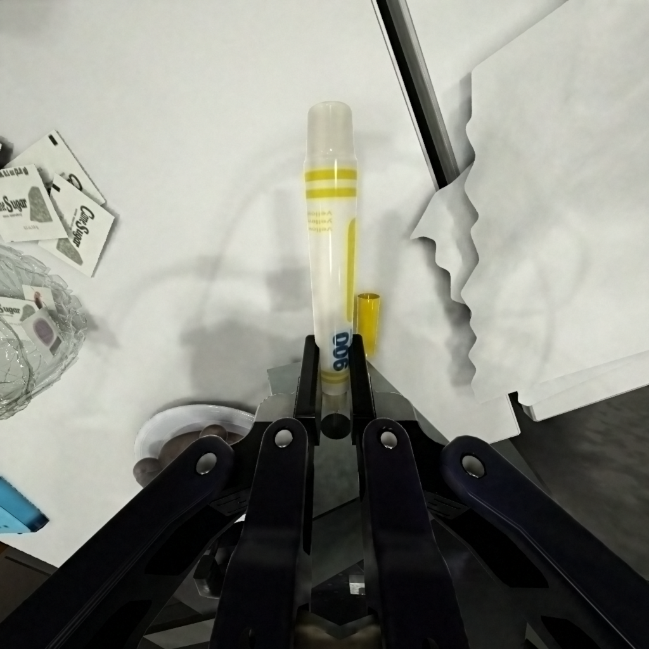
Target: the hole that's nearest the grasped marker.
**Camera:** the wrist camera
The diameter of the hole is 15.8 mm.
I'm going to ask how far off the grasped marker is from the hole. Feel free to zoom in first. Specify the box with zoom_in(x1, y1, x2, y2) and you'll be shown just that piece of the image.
zoom_in(270, 290, 430, 450)
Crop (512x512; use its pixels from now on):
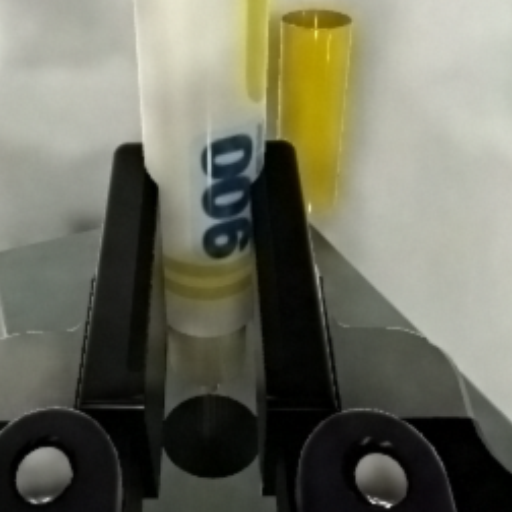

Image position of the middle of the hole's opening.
[211, 433]

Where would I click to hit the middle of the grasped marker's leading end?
[208, 389]

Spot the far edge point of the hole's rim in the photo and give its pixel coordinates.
[210, 394]

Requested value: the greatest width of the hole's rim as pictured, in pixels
101

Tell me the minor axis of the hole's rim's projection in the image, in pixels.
83

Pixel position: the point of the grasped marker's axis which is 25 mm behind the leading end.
[206, 266]

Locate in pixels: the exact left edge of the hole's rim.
[161, 433]

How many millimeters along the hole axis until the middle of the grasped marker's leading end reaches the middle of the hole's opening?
6.9 mm

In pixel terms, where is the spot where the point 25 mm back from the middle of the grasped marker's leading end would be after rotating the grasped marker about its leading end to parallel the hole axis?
[205, 257]

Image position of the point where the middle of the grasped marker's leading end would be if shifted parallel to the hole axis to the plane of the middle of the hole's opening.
[208, 422]

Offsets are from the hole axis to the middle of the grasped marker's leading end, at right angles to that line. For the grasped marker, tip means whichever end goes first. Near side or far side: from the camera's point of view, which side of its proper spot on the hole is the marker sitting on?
Far side

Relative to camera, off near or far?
Far

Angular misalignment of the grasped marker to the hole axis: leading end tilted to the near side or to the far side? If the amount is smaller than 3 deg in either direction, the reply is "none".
far side

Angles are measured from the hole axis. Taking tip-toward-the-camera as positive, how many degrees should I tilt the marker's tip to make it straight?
5 degrees
